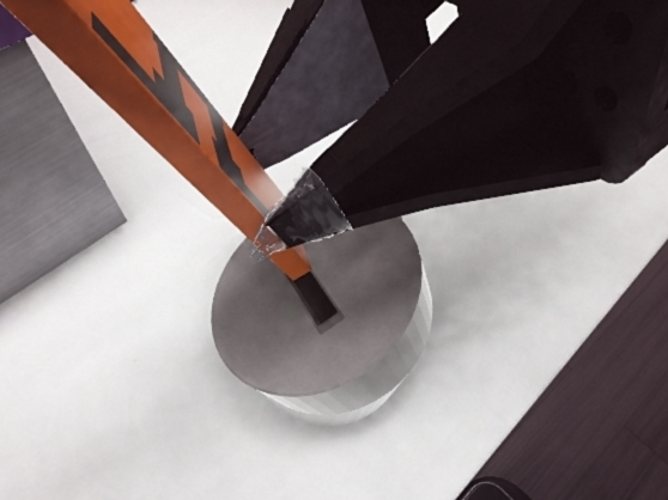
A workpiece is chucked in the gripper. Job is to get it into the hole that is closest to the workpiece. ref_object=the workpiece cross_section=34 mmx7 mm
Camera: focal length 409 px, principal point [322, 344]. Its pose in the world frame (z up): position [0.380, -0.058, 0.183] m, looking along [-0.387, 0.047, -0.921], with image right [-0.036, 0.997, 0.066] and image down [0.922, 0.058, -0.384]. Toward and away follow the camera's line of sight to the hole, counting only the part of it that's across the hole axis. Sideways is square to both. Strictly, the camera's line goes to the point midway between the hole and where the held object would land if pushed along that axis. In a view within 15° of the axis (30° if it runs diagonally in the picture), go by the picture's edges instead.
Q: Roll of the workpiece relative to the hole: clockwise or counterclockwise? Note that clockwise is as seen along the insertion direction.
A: clockwise

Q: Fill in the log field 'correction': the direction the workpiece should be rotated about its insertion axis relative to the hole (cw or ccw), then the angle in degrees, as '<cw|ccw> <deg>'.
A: ccw 11

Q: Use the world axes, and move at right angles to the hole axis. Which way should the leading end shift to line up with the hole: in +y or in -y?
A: -y

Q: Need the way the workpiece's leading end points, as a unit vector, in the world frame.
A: [-0.03, 0.49, -0.87]

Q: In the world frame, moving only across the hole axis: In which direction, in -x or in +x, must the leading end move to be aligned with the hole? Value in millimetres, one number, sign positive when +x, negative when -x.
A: 2

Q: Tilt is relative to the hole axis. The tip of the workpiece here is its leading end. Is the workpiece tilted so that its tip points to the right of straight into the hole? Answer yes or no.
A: yes

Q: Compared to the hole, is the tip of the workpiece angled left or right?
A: Right.

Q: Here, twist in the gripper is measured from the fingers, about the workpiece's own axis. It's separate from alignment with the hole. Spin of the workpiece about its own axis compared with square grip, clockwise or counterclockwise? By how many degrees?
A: clockwise, 14°

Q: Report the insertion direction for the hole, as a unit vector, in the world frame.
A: [0.00, 0.42, -0.91]
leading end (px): [288, 236]
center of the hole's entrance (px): [306, 286]
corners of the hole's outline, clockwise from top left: [278, 263], [296, 250], [338, 312], [317, 326]
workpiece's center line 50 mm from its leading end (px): [174, 108]
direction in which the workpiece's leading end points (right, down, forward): [0.43, 0.34, 0.84]
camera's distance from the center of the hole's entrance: 15.8 cm
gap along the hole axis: 28 mm
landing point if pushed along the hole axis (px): [320, 280]
